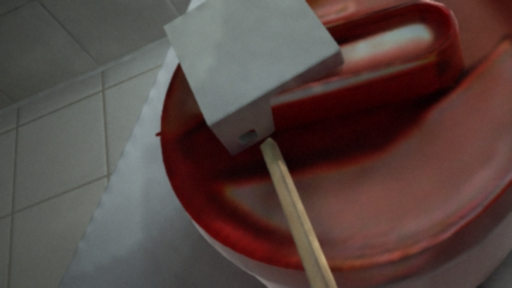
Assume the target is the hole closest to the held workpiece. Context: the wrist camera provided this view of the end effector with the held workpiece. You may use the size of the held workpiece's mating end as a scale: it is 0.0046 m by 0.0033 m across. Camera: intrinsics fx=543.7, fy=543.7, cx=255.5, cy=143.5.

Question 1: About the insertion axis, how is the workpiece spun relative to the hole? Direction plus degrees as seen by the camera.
CCW 18°
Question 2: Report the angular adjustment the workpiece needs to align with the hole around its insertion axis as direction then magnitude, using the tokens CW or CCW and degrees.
CW 18
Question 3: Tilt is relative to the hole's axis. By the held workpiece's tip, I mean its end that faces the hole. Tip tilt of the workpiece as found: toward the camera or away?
As found, the tip is tilted 23° away from the camera.
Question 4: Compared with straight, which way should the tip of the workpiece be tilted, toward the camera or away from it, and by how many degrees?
Toward the camera, 23°
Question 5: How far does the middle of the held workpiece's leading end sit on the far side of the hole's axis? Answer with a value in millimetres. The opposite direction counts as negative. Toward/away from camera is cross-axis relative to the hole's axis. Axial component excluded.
4.0
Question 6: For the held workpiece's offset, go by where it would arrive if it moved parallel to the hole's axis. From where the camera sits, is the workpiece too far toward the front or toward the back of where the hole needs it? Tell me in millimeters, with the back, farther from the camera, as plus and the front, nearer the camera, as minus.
+4.0 mm
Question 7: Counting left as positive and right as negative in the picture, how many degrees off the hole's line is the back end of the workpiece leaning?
4°
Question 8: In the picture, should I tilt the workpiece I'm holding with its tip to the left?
Yes
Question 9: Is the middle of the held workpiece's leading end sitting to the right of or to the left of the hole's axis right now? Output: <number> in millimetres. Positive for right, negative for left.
4.3
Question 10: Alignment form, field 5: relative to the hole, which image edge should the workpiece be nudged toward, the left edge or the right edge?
Left edge
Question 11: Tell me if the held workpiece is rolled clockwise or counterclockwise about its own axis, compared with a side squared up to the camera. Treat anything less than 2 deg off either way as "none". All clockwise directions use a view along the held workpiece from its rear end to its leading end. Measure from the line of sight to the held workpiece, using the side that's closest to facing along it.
counterclockwise
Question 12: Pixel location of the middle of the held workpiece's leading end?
(267, 144)
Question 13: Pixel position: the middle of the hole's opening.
(247, 136)
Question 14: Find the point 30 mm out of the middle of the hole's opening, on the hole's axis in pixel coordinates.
(287, 215)
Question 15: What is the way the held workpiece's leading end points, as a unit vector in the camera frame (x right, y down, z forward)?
[-0.18, -0.49, 0.85]
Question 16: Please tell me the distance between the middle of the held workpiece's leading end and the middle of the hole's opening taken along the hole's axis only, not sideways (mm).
3.2 mm
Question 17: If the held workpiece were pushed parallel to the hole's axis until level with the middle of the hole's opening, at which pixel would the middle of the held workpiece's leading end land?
(264, 137)
